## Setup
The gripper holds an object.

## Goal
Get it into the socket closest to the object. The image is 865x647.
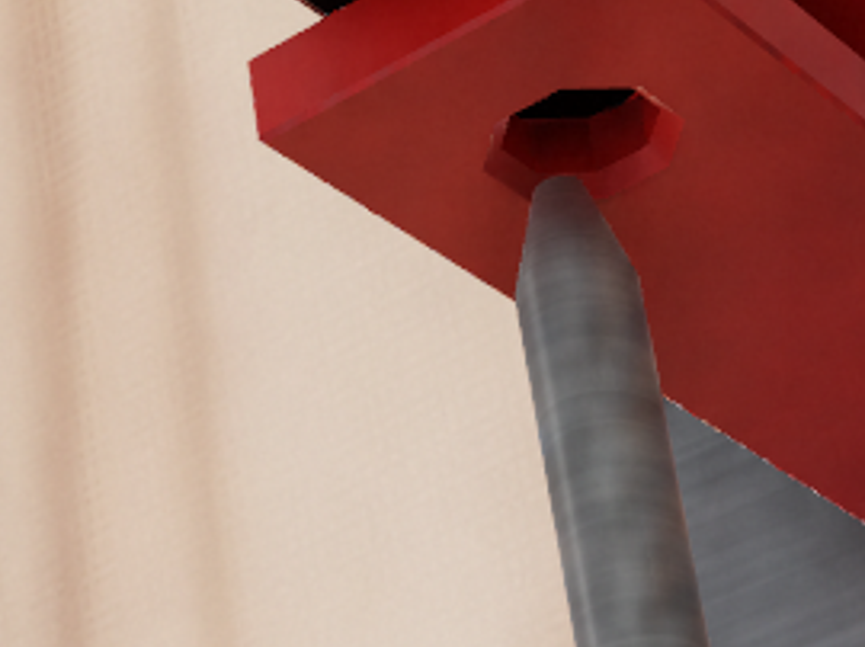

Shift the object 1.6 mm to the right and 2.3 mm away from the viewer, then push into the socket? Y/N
Yes. It's already straight, so go ahead.
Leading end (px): [558, 186]
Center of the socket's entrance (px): [583, 144]
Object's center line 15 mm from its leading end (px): [607, 453]
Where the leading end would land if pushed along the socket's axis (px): [546, 124]
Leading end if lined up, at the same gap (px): [595, 205]
